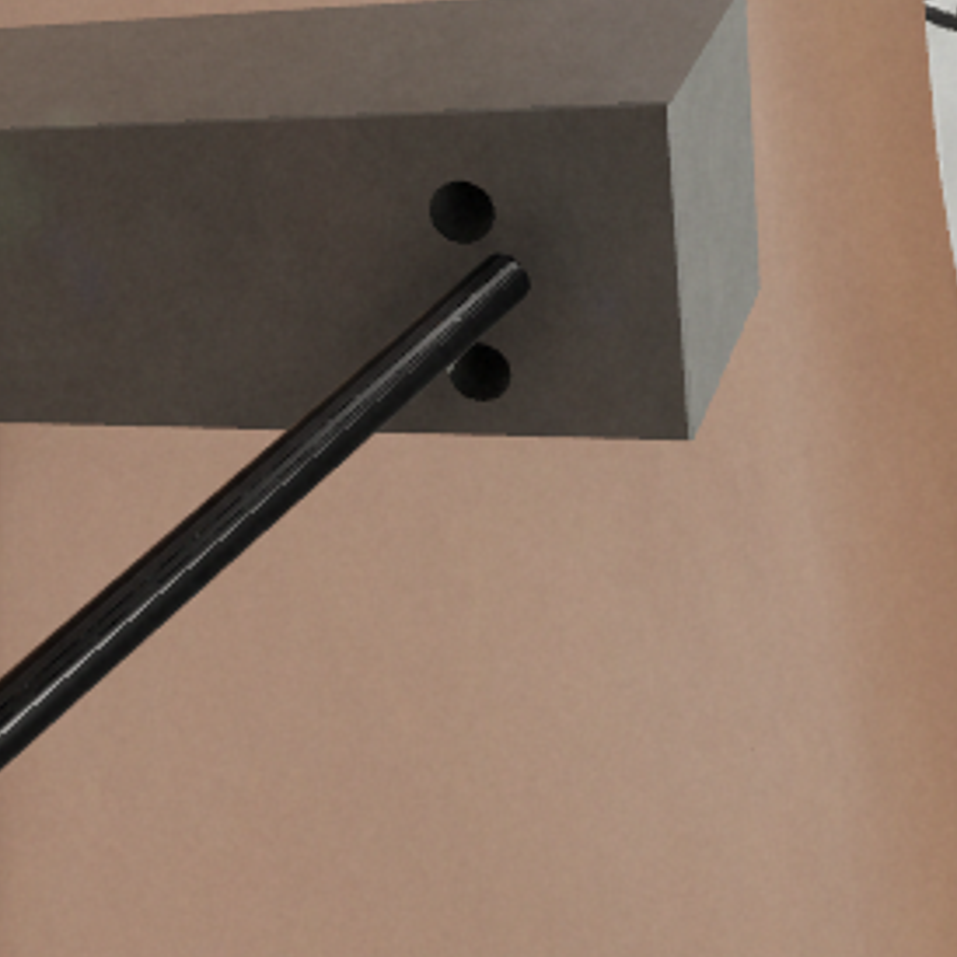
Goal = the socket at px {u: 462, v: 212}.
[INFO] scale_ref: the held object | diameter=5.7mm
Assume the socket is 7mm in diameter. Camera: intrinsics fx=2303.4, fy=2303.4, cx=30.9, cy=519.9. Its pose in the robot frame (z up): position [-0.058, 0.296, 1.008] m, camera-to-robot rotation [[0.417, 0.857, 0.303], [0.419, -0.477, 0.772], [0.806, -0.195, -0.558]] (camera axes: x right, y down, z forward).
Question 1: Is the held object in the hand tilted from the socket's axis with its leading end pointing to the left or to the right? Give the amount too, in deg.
14° right

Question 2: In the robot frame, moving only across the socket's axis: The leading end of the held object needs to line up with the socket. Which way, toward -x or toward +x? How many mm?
7 mm -x

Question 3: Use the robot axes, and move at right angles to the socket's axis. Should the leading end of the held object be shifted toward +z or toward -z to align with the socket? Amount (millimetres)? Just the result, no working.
4 mm -z
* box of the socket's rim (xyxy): [429, 180, 495, 243]
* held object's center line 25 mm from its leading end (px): (373, 394)

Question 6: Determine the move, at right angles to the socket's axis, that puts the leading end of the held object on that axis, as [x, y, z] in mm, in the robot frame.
[-6.6, 0.0, -3.7]
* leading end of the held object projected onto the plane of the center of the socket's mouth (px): (517, 259)

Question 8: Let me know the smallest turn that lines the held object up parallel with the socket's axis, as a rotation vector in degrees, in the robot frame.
[-16, 0, 0]
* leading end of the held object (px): (505, 278)

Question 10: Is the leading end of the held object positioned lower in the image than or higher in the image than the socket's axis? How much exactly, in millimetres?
4 mm lower

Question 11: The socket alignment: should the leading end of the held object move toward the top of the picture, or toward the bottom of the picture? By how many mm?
4 mm up

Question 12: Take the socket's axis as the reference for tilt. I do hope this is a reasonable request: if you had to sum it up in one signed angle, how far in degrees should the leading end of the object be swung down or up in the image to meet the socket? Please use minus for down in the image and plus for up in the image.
-7°

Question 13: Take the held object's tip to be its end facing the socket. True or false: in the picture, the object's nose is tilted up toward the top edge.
True
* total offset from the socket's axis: 8 mm
